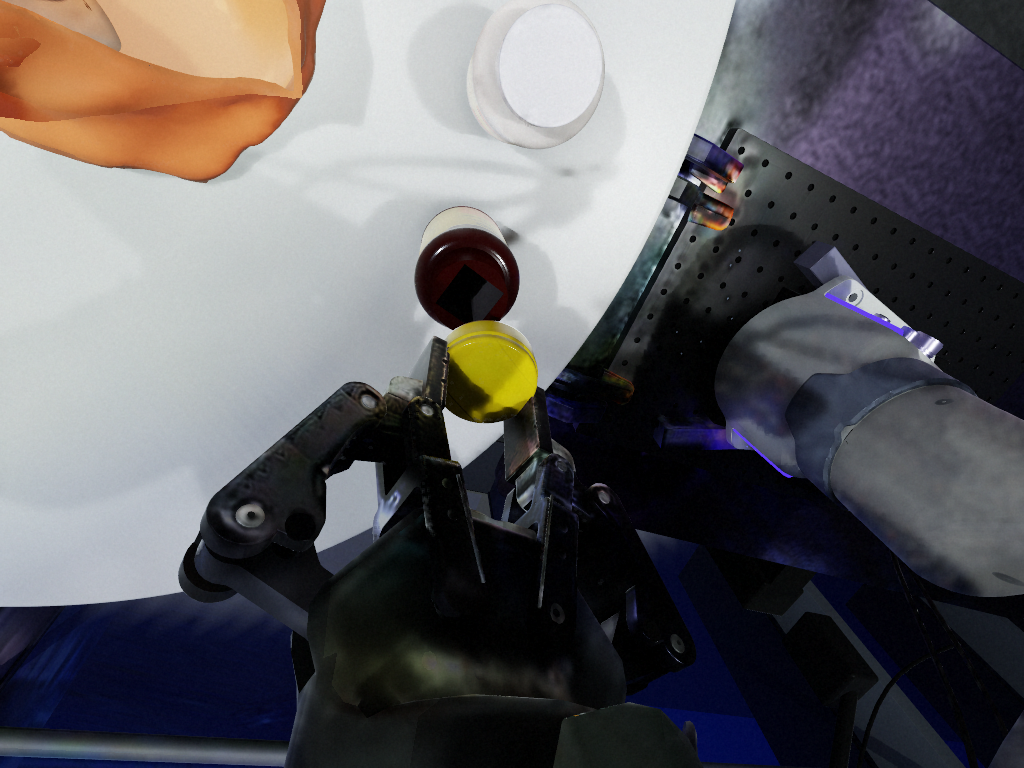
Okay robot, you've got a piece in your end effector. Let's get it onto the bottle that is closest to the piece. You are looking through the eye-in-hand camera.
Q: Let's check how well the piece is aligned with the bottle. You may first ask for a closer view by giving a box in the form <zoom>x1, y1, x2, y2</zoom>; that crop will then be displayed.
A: <zoom>370, 180, 640, 450</zoom>
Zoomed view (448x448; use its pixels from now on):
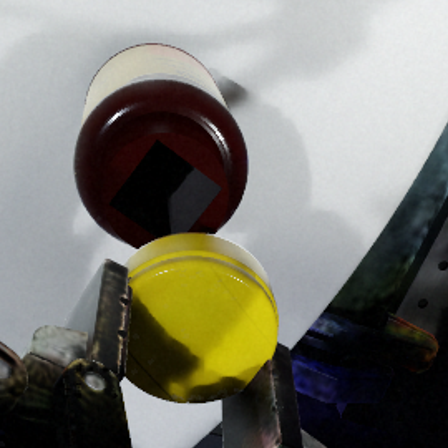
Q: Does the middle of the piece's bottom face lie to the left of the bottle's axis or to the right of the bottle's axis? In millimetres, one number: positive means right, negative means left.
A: 2.3
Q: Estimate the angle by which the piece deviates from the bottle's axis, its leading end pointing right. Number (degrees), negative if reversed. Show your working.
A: Leading end at [192, 305]
10 mm back along its center line: [192, 327]
If it were straight, that would be at [194, 322]
The difference has a component of 3.0 px left
At about 4.25 px/mm, that's 3.0 / 4.25 = 0.7 mm
Its tail end leans asin(0.7 / 10) = 4° that way, so its leading end points right
So: 4
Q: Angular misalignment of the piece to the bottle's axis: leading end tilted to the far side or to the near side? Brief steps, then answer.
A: Leading end at [192, 305]
10 mm back along its center line: [192, 327]
If it were straight, that would be at [194, 322]
The difference has a component of 4.5 px to the far side
At about 3.81 px/mm, that's 4.5 / 3.81 = 1.2 mm
Its tail end leans asin(1.2 / 10) = 7° that way, so its leading end points to the near side
So: near side
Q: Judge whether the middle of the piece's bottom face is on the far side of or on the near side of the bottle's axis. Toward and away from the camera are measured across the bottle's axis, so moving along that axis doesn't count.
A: far side
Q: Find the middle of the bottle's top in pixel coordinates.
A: [165, 196]
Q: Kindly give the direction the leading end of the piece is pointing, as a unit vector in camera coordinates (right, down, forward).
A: [-0.06, -0.56, 0.83]
